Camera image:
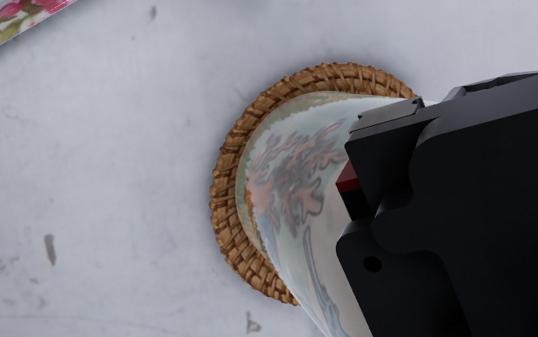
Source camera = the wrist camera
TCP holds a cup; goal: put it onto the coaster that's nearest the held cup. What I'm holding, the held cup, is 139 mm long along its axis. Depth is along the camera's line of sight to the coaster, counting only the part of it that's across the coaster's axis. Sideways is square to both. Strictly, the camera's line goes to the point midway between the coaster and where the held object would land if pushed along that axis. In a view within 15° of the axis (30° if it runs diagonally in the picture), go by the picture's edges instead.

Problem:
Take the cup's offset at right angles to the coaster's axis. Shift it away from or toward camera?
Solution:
Away
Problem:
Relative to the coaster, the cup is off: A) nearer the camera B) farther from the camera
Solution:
A
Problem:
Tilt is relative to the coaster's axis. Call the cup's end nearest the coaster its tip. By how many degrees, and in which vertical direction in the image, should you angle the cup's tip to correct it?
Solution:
4° up
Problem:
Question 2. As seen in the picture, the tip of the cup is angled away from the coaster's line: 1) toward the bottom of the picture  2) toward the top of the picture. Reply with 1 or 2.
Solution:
1
